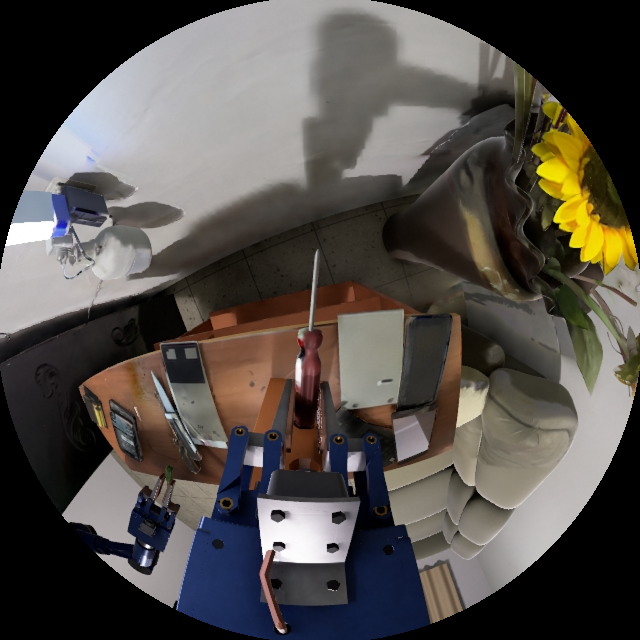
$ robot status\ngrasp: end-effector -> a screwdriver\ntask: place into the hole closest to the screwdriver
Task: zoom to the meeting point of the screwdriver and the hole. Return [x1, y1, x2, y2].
[260, 330, 370, 440]
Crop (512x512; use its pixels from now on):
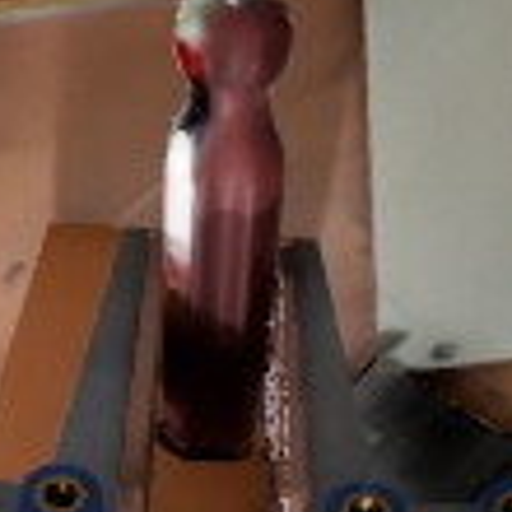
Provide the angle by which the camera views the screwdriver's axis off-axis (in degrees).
44°
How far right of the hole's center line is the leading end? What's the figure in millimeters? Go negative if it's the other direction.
0
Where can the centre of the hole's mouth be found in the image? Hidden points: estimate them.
x=212, y=423
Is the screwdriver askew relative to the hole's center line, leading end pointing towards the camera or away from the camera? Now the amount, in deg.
Away, 6°
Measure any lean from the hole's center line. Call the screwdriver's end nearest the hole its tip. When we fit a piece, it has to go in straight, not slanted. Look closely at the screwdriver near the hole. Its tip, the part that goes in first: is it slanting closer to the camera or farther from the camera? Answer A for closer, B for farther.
B
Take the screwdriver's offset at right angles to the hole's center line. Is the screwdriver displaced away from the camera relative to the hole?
No
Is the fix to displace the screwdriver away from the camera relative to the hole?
Yes
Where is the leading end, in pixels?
x=210, y=418
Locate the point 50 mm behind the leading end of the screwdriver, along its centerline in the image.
x=225, y=195
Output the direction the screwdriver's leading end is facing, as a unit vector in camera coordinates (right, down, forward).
[-0.08, 0.93, 0.35]
